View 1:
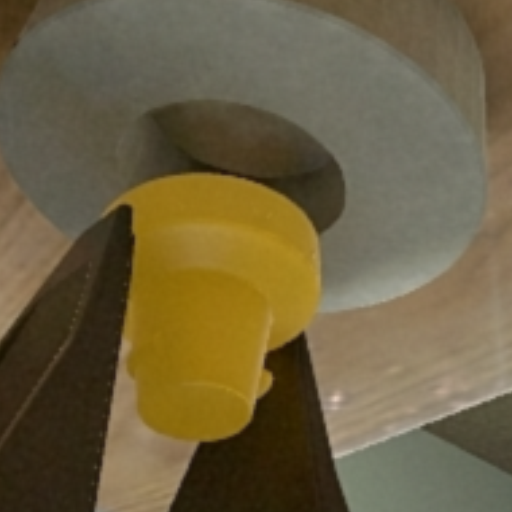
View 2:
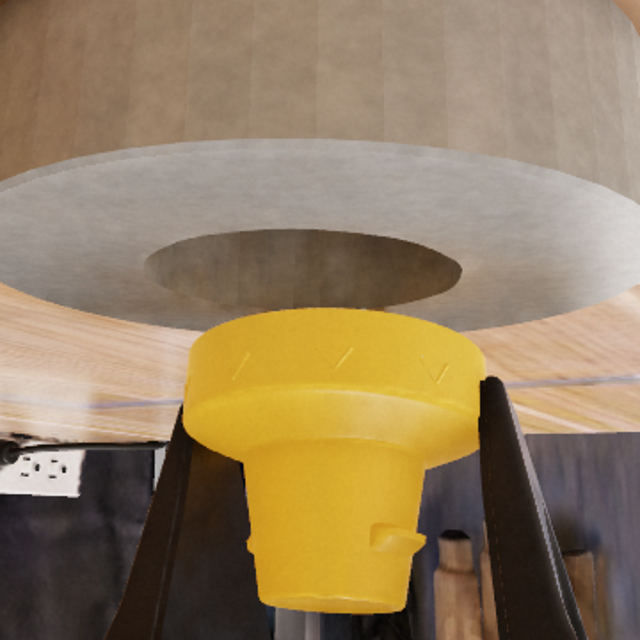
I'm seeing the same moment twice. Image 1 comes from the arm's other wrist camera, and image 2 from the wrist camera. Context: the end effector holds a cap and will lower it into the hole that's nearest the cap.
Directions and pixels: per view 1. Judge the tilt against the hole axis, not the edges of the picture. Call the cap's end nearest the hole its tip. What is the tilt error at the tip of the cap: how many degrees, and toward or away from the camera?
6° away from the camera

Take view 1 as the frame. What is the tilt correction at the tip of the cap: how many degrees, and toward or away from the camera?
6° toward the camera

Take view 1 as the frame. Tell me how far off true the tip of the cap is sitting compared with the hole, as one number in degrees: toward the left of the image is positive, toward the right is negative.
8°

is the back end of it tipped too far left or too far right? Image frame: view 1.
right

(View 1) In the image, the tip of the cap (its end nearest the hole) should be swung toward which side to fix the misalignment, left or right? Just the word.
right

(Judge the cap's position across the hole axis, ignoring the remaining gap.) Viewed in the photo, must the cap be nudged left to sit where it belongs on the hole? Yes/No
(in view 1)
No

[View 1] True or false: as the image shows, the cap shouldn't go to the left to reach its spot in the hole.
True

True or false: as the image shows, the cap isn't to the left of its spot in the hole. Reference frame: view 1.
False

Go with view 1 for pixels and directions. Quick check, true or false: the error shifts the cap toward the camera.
False
